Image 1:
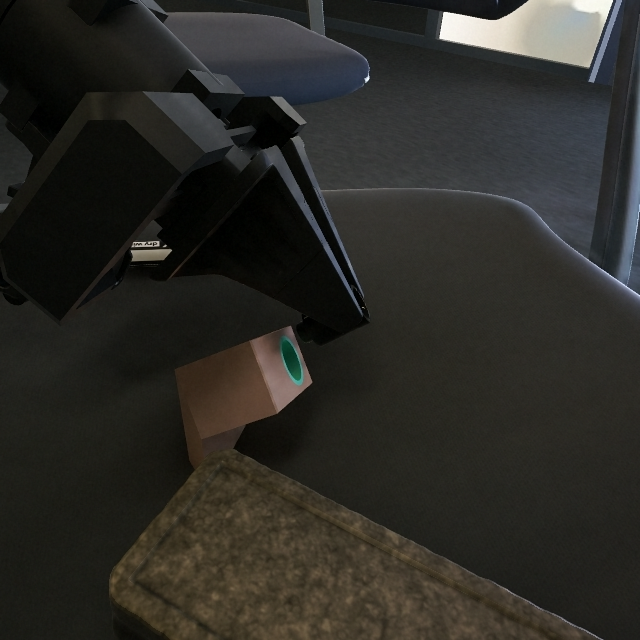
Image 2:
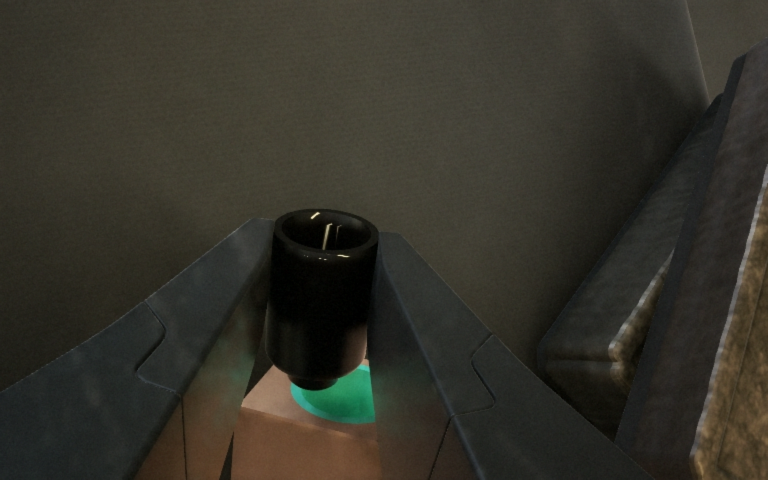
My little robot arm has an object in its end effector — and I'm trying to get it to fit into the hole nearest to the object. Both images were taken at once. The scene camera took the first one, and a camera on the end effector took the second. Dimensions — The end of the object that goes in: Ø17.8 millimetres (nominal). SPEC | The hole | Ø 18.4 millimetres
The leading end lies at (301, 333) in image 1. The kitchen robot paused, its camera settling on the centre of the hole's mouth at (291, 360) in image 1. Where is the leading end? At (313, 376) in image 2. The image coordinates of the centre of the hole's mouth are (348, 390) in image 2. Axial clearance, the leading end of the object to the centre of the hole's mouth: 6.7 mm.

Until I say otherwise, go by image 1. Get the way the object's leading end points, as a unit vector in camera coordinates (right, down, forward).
[-0.86, 0.44, 0.26]
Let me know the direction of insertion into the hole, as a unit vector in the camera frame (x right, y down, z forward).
[-0.91, 0.34, 0.24]
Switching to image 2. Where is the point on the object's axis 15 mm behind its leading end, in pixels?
(319, 305)
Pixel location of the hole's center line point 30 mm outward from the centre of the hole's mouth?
(366, 246)
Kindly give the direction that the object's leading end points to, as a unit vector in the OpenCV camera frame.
[-0.12, 0.90, 0.42]
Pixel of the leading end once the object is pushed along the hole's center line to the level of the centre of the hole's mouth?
(309, 408)
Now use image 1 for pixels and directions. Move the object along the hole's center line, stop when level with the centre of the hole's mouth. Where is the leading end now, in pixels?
(287, 339)
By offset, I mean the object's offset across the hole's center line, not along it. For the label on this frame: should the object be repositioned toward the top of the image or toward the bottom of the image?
Bottom
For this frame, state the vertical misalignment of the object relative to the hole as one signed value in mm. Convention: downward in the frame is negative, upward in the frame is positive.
+9.2 mm
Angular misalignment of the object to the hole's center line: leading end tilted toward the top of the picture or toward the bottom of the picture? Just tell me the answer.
down
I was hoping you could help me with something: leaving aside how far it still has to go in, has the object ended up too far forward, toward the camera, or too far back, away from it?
back
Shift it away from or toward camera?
Toward
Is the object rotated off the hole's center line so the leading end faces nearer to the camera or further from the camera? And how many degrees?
1° further
